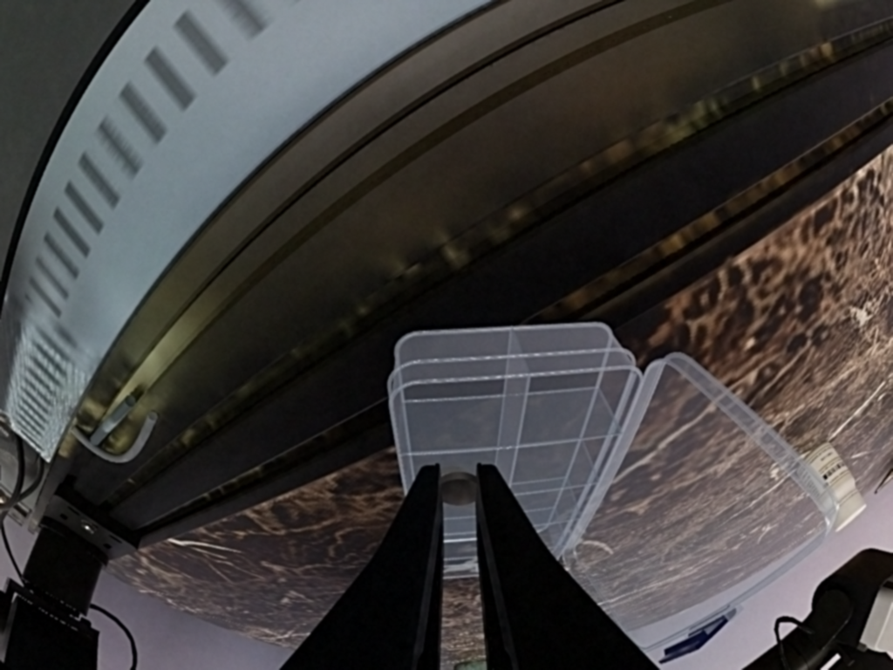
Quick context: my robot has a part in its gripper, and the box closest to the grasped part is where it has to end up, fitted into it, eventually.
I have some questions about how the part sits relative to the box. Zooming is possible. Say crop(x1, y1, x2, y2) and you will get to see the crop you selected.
crop(340, 360, 550, 570)
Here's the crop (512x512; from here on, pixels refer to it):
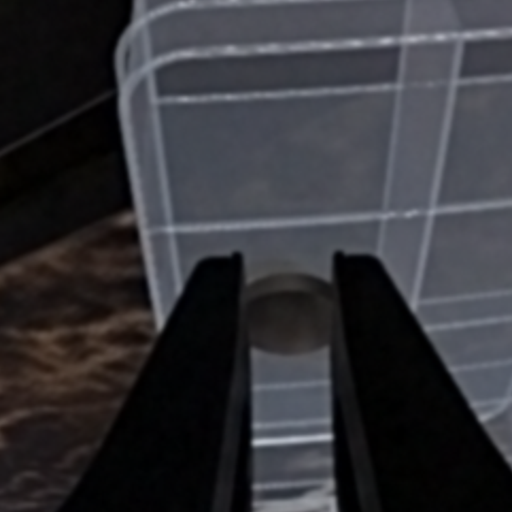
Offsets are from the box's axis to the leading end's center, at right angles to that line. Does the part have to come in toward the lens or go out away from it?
out
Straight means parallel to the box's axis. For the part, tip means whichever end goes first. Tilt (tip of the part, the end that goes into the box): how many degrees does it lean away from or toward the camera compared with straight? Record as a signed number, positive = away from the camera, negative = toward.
5°
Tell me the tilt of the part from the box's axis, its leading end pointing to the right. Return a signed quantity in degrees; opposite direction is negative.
4
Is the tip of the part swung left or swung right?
It's swung right.
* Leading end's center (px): [289, 297]
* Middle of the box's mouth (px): [287, 287]
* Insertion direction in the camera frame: [-0.06, -0.57, 0.82]
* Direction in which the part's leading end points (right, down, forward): [0.01, -0.51, 0.86]
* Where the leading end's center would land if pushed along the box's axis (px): [286, 267]
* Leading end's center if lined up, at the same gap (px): [290, 317]
